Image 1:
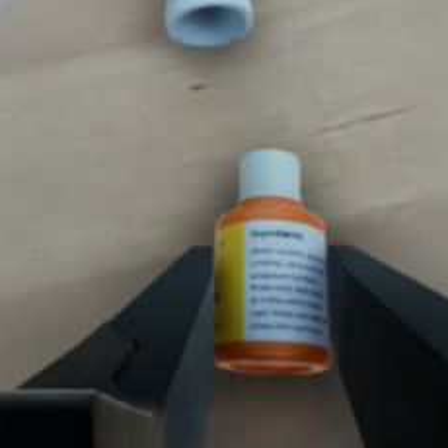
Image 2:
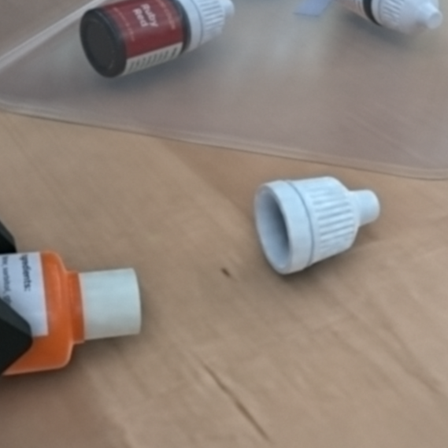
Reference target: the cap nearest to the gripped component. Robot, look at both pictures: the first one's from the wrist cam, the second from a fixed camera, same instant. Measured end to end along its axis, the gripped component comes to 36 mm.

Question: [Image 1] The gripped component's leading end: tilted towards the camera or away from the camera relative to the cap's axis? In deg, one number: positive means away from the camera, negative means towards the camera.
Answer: 6
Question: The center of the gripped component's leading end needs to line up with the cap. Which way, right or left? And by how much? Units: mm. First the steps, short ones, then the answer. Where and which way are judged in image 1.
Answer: Leading end at [269, 162], cap at [210, 26]
Gap along the axis ≈ 28.7 mm
Pushed straight in, it lands at [249, 26]
Its miss has a component of 39.1 px right
Scale that way ≈ 5.09 px/mm
Offset = 39.1 / 5.09 = 7.7 mm
So: 7.7 mm left
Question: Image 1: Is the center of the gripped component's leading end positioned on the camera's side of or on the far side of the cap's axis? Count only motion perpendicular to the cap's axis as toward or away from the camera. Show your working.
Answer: Image 1: leading end at [269, 162], cap at [210, 26]
Image 2: leading end at [135, 300], cap at [272, 229]
Let g be the gap along the axis, d the offset away from image 1's camera, and s the offset to the right in image 1
s ≈ 7.7 mm
In image 1 it looks 25.6 mm out along the axis: 0.86 g + 0.51 d - 0.02 s = 25.6
In image 2 it looks 6.0 mm across the axis (down is positive): 0.84 d + 0.54 s = 6.0
Solving: g = 28.6 mm, d = 2.2 mm
So: far side
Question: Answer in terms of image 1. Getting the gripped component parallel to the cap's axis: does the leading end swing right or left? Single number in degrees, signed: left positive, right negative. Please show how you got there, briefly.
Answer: Leading end at [269, 162]
30 mm back along its center line: [270, 329]
If it were straight, that would be at [293, 330]
The difference has a component of 23.3 px left
At about 6.1 px/mm, that's 23.3 / 6.1 = 3.8 mm
Its rear end leans asin(3.8 / 30) = 7° that way, so its leading end points right
So: 7
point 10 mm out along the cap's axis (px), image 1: [215, 71]
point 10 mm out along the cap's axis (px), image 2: [222, 242]
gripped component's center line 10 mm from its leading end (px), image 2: [73, 307]
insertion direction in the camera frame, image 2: [0.90, -0.23, 0.37]
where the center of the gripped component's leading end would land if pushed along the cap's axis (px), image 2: [290, 259]
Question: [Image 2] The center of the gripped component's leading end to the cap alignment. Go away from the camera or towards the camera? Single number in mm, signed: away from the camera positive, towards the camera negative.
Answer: 5.2
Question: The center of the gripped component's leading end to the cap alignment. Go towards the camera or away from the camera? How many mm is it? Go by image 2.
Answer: 5.2 mm away
